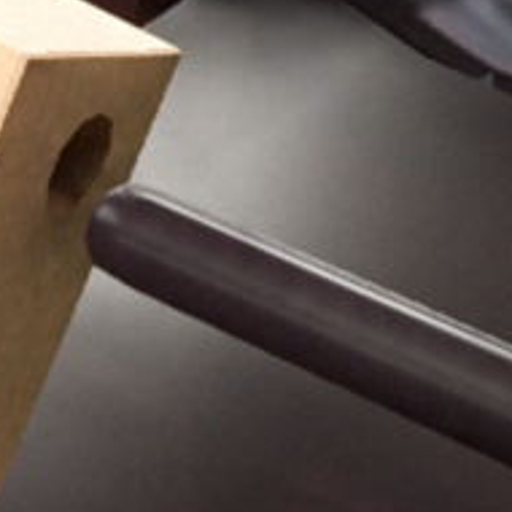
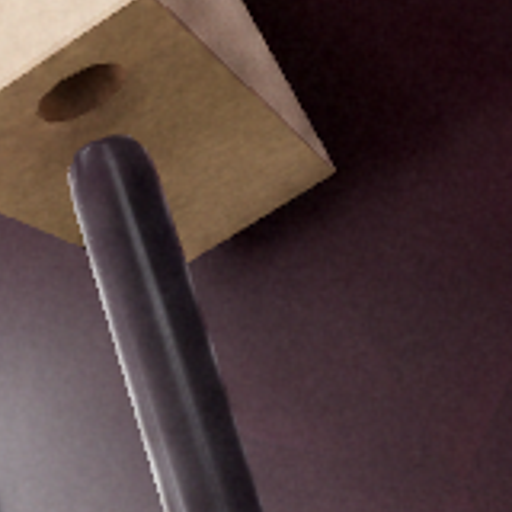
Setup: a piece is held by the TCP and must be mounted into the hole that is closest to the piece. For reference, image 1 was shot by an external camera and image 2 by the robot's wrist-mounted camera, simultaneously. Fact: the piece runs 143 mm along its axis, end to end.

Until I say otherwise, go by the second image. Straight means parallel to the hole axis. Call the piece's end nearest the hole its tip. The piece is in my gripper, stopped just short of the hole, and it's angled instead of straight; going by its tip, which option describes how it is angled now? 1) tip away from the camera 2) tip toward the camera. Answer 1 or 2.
1
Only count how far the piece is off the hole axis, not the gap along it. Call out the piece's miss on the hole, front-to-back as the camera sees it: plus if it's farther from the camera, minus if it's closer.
+3 mm
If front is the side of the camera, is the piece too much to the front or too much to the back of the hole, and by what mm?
Too much to the back, 3 mm.
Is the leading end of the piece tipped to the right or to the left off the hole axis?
right
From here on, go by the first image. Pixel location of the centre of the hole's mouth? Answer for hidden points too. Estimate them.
[79, 164]
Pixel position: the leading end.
[110, 223]
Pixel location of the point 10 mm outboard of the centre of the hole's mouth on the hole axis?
[174, 214]
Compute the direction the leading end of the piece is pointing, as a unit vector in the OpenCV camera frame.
[-0.74, -0.38, 0.55]
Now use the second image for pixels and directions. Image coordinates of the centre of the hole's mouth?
[82, 93]
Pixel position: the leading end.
[105, 152]
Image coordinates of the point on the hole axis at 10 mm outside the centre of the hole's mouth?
[125, 177]
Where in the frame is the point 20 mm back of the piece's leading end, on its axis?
[160, 334]
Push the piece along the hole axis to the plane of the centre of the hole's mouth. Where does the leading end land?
[82, 108]
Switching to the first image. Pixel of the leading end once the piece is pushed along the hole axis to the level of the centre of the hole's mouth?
[59, 195]
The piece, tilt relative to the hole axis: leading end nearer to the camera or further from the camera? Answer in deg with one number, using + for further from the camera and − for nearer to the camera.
9.6
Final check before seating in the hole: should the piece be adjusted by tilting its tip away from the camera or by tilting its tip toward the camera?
It should be adjusted by tilting its tip 9.6° toward the camera.
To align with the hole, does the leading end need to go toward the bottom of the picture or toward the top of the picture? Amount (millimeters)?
3 mm up
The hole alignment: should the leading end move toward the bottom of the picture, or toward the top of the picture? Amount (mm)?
3 mm up
